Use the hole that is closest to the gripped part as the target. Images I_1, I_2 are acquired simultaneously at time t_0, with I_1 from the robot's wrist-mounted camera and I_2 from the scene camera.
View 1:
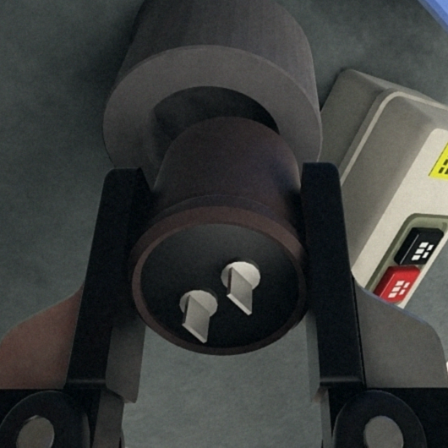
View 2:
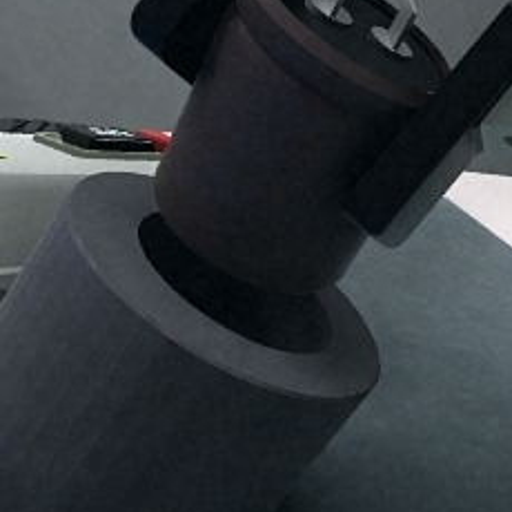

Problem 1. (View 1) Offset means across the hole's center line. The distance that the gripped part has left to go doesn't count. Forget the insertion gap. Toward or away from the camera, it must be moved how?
Toward the camera

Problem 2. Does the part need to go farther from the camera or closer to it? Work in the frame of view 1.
Closer to the camera, by 3.2 mm.

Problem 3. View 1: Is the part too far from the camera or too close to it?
Too far from the camera, by 3.2 mm.

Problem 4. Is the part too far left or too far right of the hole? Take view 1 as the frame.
right

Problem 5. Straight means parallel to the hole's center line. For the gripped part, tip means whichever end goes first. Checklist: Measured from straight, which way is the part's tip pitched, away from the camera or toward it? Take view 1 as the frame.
The tip is pitched 12.9° away from the camera.

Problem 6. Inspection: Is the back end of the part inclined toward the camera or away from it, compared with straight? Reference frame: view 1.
The back end is inclined 12.9° toward the camera.
